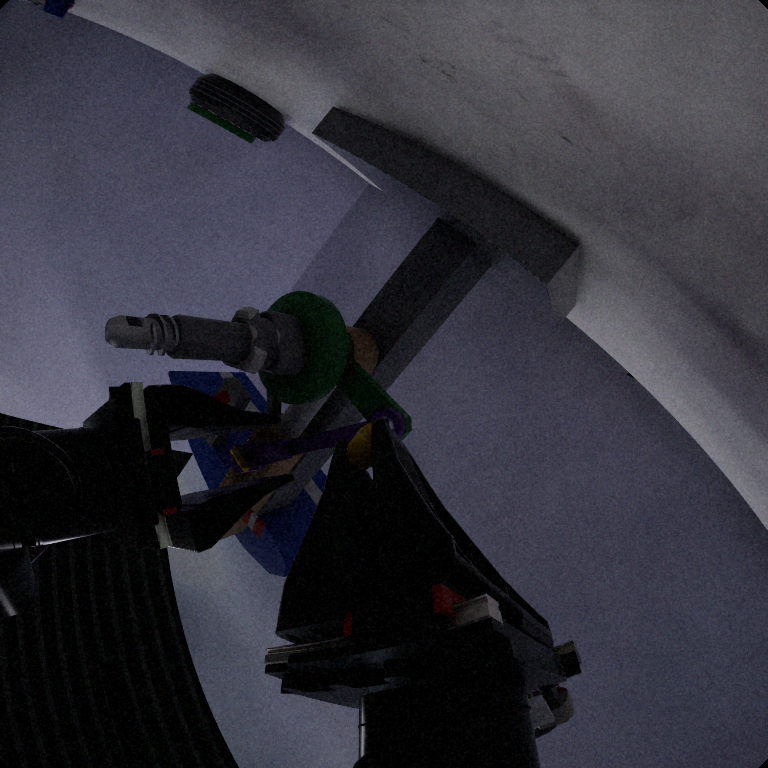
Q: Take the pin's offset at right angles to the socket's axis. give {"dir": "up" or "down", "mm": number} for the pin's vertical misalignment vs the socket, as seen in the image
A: {"dir": "up", "mm": 2.8}

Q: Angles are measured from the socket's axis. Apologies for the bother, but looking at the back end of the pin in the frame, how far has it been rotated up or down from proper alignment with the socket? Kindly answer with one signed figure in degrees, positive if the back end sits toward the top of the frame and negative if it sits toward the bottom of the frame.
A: -17°

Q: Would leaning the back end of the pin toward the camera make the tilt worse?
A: Yes

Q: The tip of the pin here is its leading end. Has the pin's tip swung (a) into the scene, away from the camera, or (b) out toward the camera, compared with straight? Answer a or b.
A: a

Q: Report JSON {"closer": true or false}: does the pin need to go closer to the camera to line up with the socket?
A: {"closer": false}

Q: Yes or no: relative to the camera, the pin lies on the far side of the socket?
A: No
